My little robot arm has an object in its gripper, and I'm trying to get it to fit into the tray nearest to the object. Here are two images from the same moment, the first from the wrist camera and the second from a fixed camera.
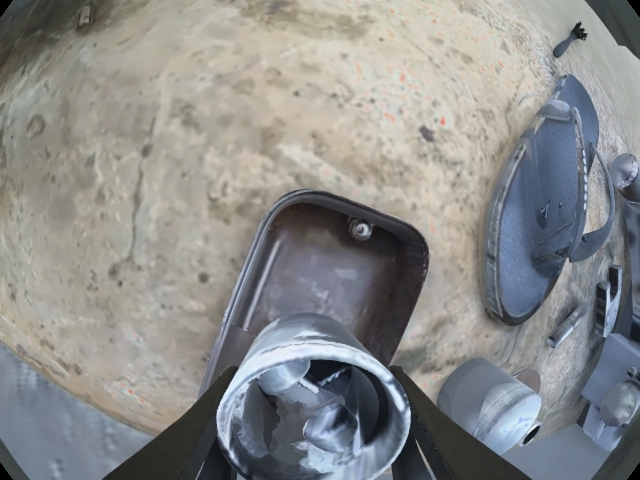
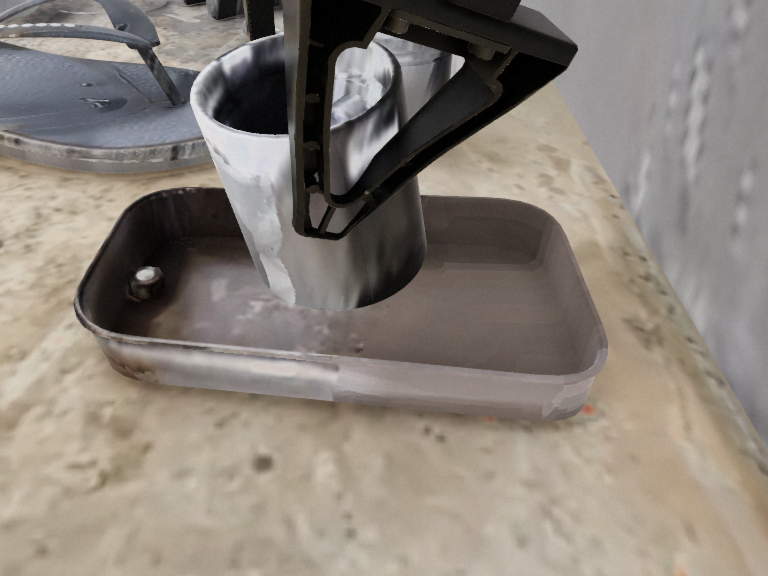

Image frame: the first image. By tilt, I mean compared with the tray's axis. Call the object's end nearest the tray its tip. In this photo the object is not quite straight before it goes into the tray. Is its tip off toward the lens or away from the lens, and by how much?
Away from the lens, 11°

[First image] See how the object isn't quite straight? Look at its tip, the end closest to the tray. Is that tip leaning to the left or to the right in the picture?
Right

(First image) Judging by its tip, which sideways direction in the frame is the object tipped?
Right

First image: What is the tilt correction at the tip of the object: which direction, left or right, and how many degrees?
Left, 5°
